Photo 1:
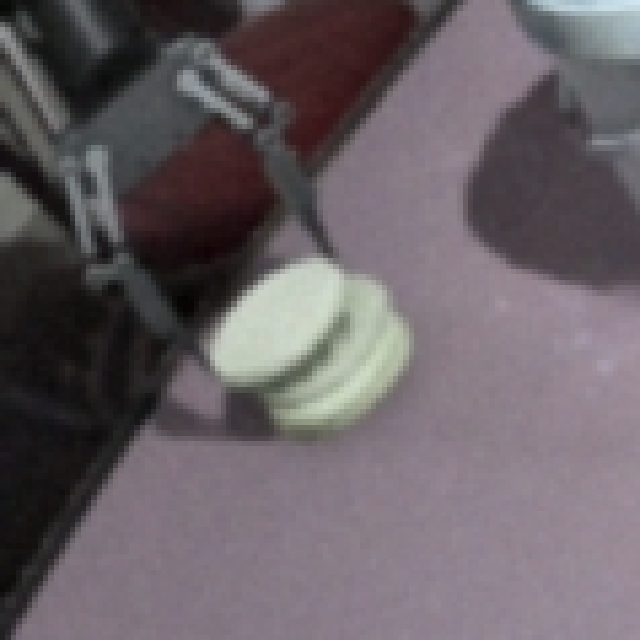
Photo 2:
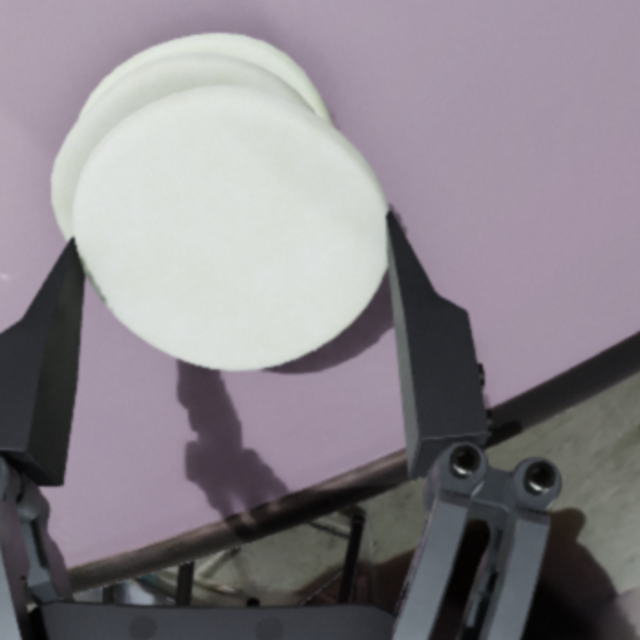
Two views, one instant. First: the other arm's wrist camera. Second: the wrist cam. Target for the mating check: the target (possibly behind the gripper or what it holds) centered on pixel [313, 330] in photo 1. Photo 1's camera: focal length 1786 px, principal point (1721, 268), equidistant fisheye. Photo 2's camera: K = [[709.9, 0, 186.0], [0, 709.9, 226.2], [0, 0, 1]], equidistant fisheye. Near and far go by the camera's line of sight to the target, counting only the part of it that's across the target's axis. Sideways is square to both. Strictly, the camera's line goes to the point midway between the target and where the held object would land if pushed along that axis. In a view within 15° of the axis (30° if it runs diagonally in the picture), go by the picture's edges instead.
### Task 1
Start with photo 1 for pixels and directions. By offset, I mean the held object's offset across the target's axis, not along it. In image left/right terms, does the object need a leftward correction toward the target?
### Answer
No

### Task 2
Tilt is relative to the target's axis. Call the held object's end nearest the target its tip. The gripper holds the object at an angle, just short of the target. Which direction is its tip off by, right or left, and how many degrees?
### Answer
Right, 2.4 degrees

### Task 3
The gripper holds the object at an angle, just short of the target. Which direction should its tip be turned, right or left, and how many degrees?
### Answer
Left, 2.4 degrees

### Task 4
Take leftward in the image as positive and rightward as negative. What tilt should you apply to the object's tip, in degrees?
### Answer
2.4°
